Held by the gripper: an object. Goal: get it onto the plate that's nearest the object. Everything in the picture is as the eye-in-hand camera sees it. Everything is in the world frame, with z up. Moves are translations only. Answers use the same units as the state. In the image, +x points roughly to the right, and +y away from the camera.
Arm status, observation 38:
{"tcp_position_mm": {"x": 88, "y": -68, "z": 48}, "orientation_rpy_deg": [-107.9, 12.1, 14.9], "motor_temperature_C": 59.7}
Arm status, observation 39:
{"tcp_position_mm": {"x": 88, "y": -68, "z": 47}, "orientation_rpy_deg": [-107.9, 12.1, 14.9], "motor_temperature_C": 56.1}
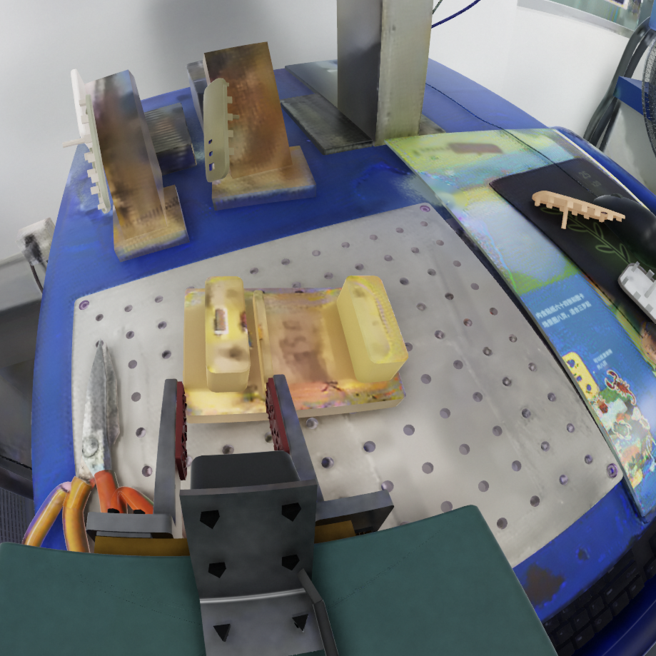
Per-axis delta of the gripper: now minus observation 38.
{"x": 0, "y": 0, "z": -1}
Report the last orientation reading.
[-107.9, 12.1, 14.9]
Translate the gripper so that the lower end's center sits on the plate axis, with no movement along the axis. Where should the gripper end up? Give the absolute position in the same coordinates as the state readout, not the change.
{"x": 108, "y": -84, "z": 47}
